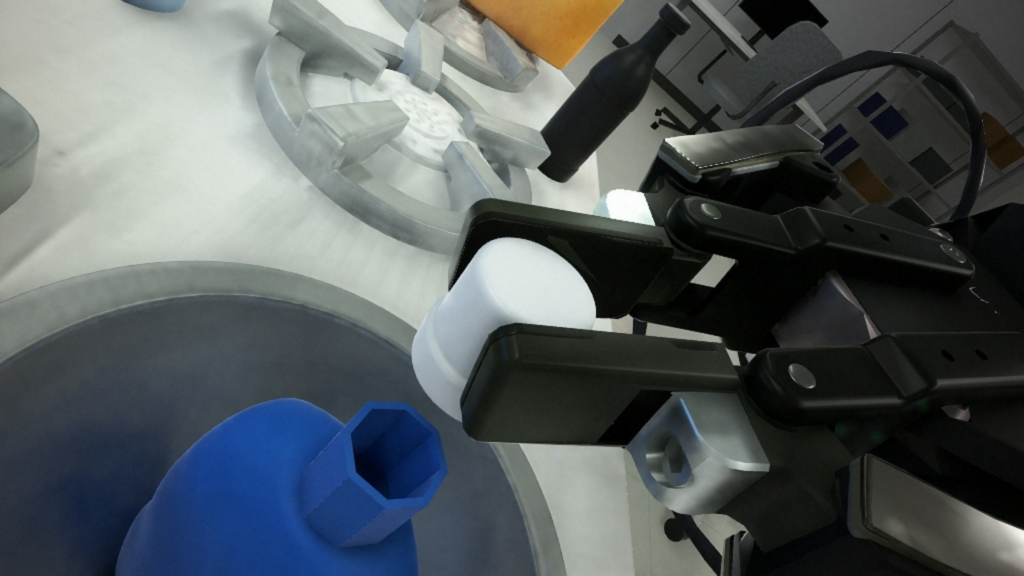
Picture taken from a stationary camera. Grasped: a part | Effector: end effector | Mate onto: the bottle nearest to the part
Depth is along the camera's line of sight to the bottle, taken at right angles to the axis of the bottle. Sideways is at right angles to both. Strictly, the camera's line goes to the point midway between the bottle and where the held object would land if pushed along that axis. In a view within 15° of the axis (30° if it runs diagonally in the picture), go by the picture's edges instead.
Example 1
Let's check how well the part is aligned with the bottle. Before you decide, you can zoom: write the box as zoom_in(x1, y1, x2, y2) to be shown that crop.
zoom_in(290, 186, 680, 576)
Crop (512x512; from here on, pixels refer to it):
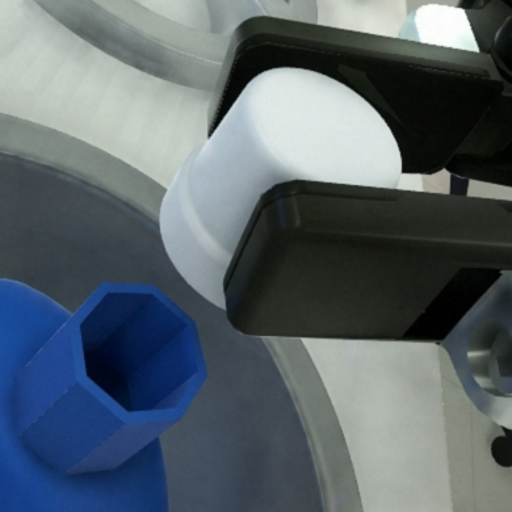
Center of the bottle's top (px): (140, 348)
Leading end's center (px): (247, 239)
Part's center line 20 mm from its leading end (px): (316, 143)
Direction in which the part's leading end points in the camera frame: [-0.45, 0.66, 0.60]
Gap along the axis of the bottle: 13.1 mm
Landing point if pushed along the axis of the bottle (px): (197, 284)
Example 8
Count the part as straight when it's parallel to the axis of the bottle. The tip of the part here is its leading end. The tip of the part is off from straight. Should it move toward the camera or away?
toward
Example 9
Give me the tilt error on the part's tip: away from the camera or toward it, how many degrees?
Away from the camera, 5°
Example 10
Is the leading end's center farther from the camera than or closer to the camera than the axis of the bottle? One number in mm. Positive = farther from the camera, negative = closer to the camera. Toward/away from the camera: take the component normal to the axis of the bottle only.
14.7
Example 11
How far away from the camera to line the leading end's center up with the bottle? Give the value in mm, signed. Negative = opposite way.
-14.7
